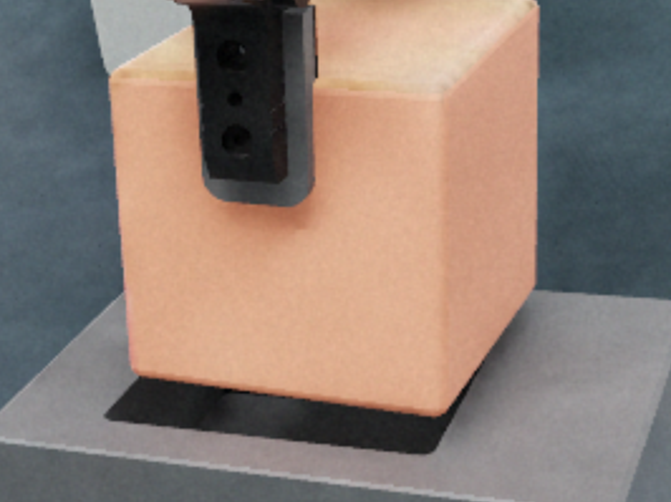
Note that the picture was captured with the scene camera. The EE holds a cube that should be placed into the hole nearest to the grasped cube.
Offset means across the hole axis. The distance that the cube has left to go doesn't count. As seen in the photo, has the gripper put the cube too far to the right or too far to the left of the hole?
It has put it too far to the right.
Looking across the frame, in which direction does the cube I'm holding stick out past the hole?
To the right.
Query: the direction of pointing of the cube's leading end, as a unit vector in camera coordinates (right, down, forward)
[0.10, 0.91, 0.41]
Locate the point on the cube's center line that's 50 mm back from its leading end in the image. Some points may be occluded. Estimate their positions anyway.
(331, 111)
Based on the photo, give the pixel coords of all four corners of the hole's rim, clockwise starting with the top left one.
(218, 290), (510, 312), (431, 457), (99, 419)
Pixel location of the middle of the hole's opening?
(312, 364)
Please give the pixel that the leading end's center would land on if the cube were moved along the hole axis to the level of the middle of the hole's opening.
(339, 354)
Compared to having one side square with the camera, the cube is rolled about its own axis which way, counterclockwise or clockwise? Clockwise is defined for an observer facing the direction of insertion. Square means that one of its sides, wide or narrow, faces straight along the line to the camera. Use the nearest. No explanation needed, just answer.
Clockwise
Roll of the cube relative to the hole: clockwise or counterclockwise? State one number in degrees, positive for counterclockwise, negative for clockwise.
-3.5
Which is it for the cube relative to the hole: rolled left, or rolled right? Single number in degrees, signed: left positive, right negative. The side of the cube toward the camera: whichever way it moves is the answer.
3.5
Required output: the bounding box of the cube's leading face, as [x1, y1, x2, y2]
[128, 259, 536, 423]
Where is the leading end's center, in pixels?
(338, 332)
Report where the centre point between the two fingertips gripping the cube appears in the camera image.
(326, 134)
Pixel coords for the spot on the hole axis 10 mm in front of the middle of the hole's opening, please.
(310, 322)
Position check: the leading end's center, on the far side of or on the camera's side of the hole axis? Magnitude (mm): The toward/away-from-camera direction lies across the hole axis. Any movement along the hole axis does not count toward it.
Far side, 4 mm
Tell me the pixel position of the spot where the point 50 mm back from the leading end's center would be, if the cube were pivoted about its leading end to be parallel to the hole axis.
(329, 111)
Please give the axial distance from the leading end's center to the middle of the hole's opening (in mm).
6 mm
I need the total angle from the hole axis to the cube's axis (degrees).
0.6 deg
